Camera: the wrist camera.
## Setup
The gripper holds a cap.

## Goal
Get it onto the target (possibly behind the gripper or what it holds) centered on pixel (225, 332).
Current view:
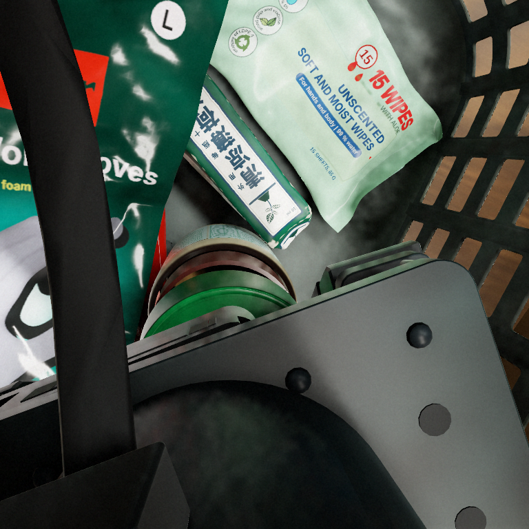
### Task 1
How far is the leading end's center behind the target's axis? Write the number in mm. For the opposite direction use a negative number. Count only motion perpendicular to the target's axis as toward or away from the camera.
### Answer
7
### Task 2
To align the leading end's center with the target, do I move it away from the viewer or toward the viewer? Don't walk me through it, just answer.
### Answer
Toward
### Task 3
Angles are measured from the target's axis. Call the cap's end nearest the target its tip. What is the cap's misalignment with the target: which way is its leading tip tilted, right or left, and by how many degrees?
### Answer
Left, 2 degrees
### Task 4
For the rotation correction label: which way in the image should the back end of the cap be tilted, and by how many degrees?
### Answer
Left, 2°
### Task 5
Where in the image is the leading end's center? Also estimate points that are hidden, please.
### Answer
[227, 352]
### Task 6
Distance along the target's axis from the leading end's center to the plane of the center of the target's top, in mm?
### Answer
4 mm
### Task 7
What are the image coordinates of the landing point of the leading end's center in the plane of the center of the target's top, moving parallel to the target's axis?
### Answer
[226, 348]
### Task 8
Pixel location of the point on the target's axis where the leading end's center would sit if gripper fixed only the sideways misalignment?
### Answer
[226, 336]
